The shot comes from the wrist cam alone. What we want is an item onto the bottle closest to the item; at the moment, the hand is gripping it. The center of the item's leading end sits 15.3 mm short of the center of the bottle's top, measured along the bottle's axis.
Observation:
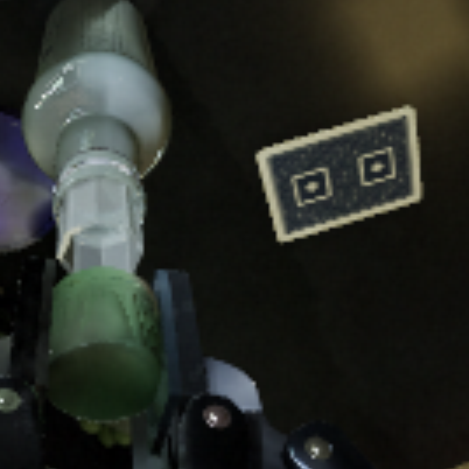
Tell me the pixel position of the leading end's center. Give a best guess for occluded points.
(102, 309)
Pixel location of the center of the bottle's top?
(100, 253)
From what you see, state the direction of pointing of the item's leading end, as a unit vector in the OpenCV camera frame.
[-0.05, -0.63, 0.78]
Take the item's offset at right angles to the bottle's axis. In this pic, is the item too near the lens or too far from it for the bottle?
Too far
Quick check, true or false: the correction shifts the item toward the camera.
True
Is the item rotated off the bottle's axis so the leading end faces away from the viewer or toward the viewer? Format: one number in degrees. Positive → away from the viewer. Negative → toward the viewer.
1
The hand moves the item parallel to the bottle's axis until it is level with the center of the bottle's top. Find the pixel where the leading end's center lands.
(100, 266)
